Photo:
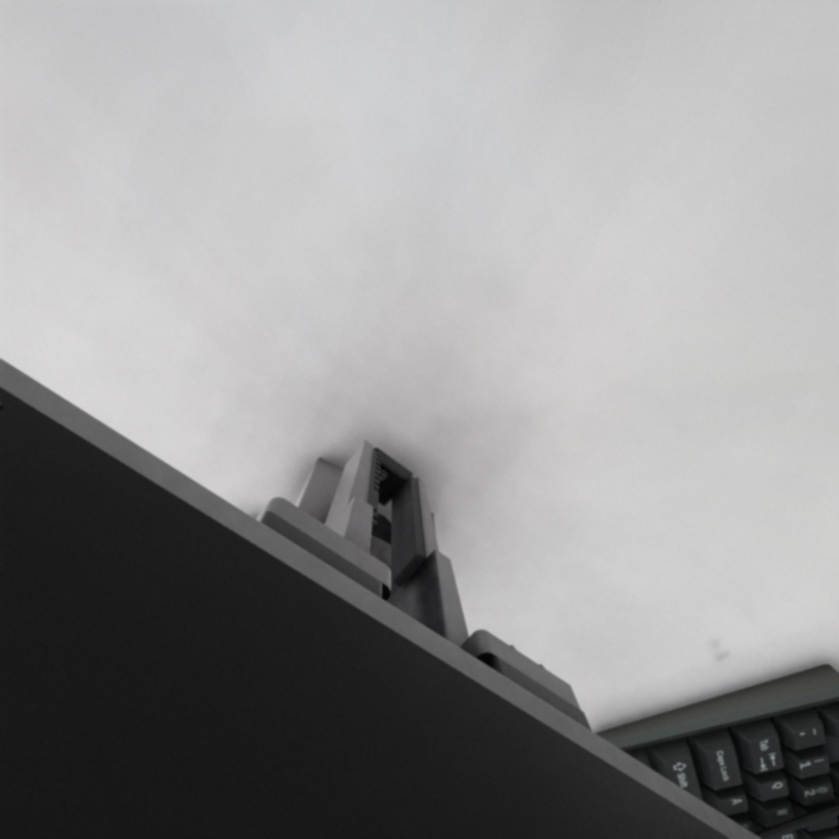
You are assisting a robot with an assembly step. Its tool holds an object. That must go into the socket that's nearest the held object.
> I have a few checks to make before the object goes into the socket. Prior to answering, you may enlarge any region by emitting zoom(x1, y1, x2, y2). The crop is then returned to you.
zoom(290, 430, 430, 570)
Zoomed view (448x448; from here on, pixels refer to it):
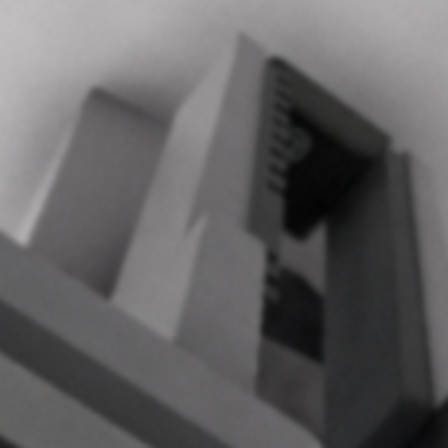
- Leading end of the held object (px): (240, 210)
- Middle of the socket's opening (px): (273, 300)
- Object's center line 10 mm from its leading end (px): (291, 152)
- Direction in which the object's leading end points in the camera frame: [-0.63, 0.73, 0.28]
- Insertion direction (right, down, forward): [-0.50, 0.83, 0.26]
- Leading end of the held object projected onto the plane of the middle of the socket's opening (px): (227, 232)

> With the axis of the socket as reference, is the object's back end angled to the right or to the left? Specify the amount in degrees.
Right, 9.5°

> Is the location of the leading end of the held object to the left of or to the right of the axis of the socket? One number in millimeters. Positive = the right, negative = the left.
-8.6

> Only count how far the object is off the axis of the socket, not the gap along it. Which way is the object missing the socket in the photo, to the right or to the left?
It's missing it to the left.

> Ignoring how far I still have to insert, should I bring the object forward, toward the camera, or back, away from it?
I should bring it forward.

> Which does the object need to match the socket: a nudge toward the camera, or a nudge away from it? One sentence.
It needs a nudge toward the camera.

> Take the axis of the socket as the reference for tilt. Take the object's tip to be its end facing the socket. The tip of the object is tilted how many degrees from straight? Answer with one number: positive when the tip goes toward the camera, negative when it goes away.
-1.7°
